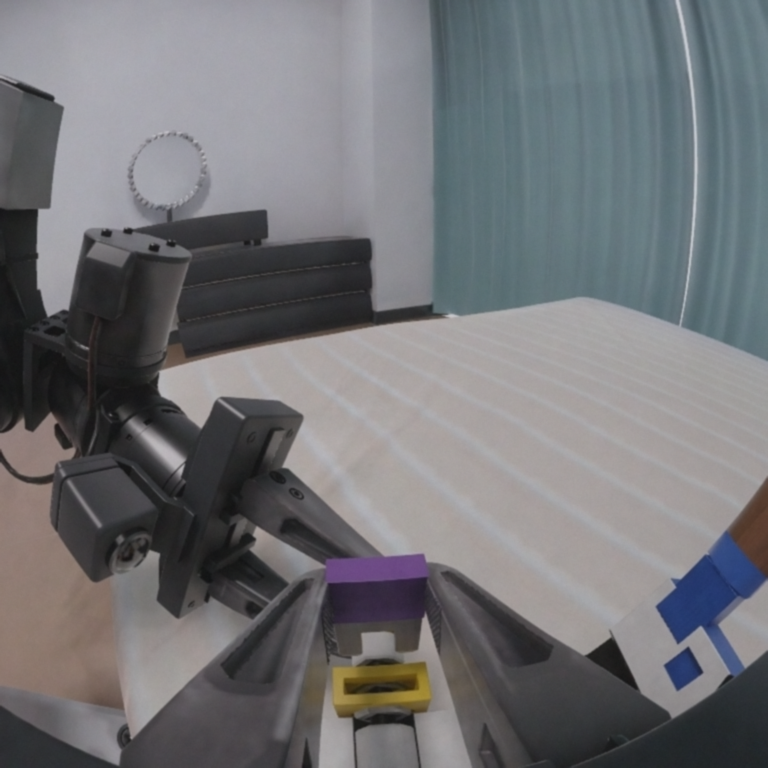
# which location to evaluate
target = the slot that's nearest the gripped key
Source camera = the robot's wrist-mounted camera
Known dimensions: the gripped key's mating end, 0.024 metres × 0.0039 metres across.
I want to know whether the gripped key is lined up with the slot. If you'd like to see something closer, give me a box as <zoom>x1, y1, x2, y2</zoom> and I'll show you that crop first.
<zoom>280, 570, 460, 750</zoom>
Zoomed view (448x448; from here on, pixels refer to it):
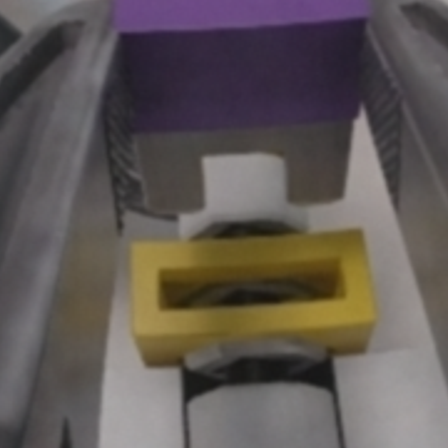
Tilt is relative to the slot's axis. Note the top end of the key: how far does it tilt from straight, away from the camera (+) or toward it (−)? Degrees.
4.6°
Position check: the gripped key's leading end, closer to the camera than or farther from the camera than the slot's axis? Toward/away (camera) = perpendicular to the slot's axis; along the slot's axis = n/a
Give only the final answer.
farther
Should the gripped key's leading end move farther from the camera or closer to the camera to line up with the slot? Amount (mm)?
6 mm closer
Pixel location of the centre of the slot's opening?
(251, 286)
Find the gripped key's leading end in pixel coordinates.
(245, 205)
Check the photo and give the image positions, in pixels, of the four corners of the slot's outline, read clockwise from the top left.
(157, 269), (341, 258), (347, 298), (158, 310)
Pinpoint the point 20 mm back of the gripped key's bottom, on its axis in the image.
(243, 123)
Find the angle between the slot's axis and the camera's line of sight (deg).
19.1
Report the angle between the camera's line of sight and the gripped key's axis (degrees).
28.6
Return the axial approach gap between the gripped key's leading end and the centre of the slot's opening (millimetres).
15
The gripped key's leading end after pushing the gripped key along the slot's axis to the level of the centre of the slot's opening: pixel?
(247, 246)
